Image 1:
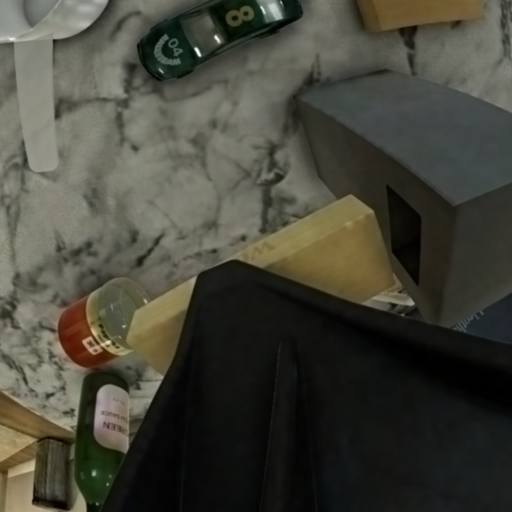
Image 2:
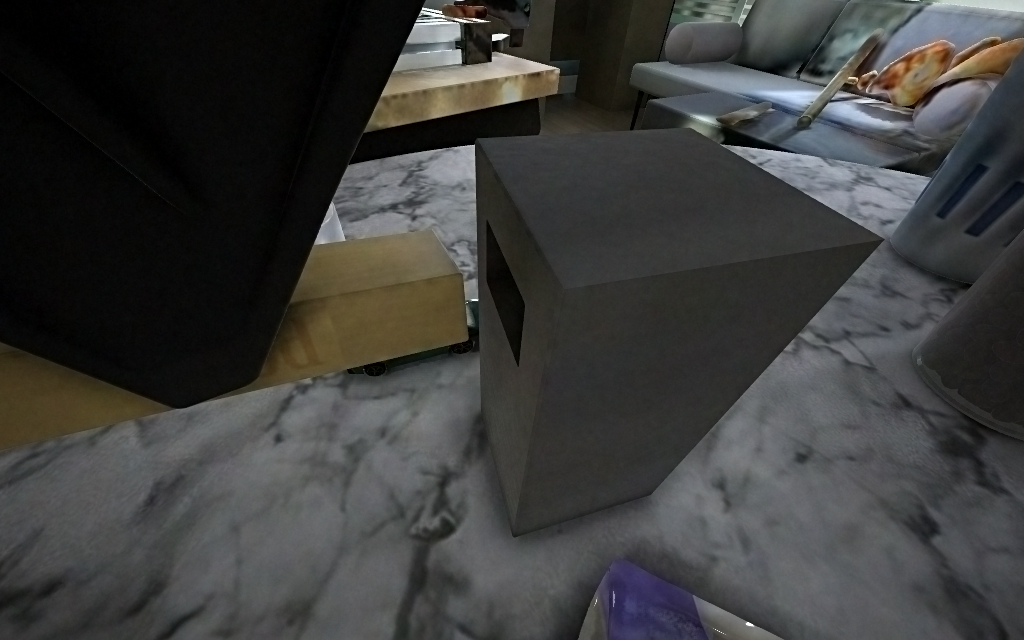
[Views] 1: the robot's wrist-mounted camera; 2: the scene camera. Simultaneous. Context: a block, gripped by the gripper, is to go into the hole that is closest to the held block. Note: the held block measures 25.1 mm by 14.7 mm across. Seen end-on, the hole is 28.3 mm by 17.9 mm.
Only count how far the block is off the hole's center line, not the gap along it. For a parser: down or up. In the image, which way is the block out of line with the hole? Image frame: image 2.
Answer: up

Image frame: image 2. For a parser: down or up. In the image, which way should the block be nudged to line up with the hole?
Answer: down

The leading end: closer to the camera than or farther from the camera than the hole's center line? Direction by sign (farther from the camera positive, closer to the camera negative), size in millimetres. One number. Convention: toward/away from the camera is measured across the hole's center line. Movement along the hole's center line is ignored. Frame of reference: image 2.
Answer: 2.9

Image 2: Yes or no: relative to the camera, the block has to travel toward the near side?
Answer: Yes

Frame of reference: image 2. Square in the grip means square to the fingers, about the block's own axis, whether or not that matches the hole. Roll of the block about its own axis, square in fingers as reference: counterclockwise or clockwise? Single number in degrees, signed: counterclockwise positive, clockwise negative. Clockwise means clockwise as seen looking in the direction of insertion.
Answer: 12

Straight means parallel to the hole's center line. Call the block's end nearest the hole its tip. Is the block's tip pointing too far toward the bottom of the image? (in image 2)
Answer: No

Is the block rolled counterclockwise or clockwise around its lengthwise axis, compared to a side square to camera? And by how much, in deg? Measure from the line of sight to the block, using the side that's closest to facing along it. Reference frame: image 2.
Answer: Clockwise, 27 degrees

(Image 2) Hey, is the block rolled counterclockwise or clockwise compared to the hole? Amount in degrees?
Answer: Counterclockwise, 13 degrees
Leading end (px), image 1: (375, 239)
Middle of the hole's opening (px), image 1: (404, 237)
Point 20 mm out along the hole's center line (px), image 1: (344, 262)
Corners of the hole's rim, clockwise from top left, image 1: (385, 183), (421, 216), (418, 287), (391, 251)
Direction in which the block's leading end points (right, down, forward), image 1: [0.88, -0.45, -0.15]
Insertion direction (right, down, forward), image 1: [0.92, -0.38, -0.11]
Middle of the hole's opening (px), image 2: (501, 290)
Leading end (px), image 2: (450, 280)
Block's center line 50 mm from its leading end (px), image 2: (158, 333)
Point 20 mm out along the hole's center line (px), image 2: (403, 304)
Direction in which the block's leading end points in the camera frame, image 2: [0.93, -0.21, 0.31]
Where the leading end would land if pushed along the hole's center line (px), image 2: (496, 274)
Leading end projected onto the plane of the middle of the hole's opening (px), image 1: (405, 226)

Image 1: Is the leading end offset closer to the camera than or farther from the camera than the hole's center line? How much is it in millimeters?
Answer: Closer, 3.8 mm

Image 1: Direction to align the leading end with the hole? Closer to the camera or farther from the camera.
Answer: Farther
